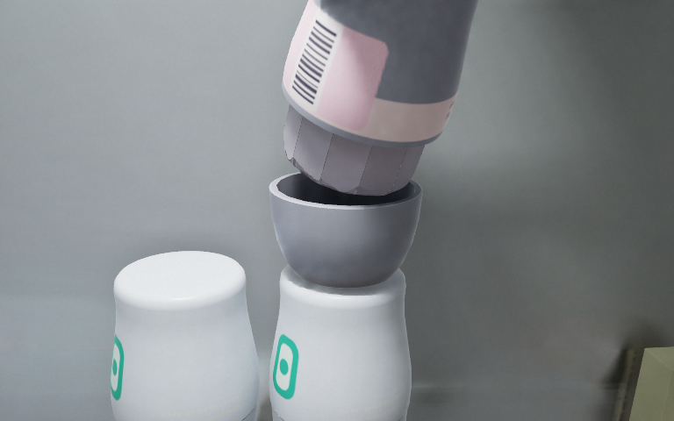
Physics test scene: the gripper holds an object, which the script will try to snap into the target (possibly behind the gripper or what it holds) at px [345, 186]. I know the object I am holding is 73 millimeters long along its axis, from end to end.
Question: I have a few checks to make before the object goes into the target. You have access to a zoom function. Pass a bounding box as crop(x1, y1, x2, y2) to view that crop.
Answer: crop(160, 0, 490, 330)
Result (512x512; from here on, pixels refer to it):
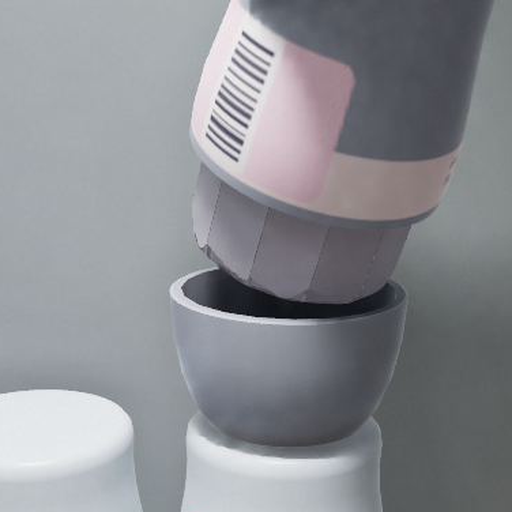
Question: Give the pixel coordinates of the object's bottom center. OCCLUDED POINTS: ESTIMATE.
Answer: (291, 241)
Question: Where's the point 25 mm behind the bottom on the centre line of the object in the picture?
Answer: (321, 141)
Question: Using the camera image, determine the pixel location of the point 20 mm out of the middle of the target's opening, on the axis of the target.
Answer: (291, 200)
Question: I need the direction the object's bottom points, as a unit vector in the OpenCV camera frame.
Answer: [-0.24, 0.77, 0.58]
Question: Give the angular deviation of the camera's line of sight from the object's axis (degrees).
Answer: 59
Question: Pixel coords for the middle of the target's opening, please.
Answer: (288, 288)
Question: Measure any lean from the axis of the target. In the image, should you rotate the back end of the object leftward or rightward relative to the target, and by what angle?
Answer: Leftward, 13°
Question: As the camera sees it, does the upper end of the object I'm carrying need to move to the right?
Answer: No
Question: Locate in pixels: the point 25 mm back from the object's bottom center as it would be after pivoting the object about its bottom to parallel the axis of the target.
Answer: (294, 127)
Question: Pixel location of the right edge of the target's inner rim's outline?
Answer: (396, 291)
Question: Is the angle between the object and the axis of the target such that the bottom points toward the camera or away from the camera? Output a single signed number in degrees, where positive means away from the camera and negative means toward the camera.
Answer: 20
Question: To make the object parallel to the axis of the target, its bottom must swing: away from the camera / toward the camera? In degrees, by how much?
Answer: 20° toward
